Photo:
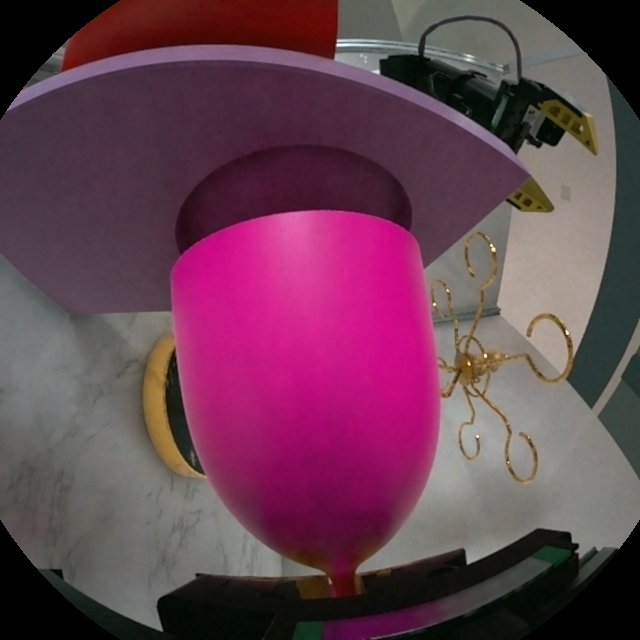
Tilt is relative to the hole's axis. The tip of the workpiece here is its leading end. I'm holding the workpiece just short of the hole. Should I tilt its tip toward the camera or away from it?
Away from the camera.
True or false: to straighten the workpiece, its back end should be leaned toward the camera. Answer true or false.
true
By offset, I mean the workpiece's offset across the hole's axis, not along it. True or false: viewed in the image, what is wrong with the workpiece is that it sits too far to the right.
False
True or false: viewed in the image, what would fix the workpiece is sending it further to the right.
True
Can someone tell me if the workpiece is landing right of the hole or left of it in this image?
It's landing left of it.
